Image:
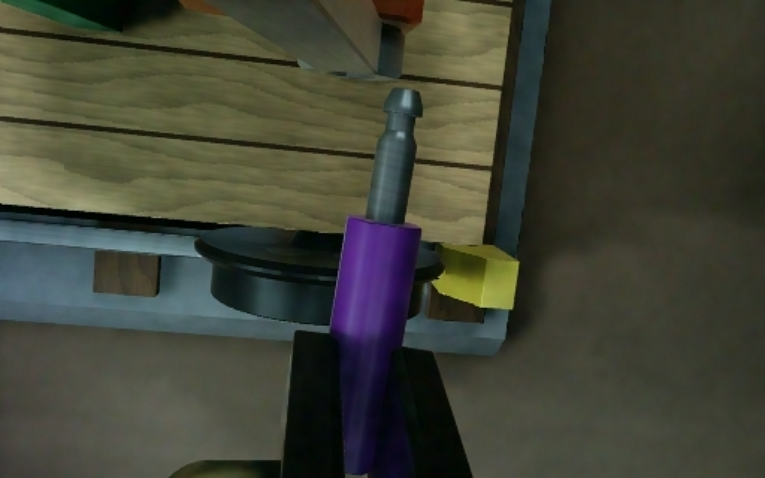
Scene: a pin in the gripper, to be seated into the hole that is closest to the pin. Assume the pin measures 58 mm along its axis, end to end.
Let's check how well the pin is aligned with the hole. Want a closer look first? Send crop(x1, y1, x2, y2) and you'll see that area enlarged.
crop(240, 20, 550, 330)
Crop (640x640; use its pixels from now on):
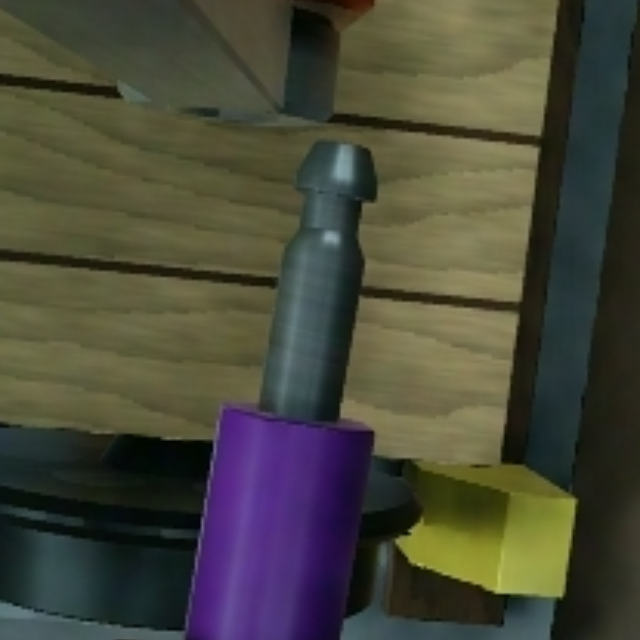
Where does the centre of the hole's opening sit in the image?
(224, 113)
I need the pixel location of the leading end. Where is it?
(342, 144)
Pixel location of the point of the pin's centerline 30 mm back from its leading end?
(275, 551)
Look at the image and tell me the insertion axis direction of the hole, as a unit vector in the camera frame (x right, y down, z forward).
[0.10, -0.98, -0.16]
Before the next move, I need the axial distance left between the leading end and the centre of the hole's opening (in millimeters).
1.2 mm
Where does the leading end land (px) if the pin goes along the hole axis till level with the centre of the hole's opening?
(344, 128)
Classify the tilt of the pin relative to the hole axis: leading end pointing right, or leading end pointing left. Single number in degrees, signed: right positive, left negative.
3
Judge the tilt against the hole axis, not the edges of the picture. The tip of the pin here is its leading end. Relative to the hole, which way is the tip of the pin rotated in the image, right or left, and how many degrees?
Right, 3 degrees
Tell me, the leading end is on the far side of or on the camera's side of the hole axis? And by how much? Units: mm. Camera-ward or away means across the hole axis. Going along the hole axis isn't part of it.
Unclear from this view: somewhere between 2.0 mm to the camera's side and 10.0 mm to the far side. I'd look again from closer, or from another side.
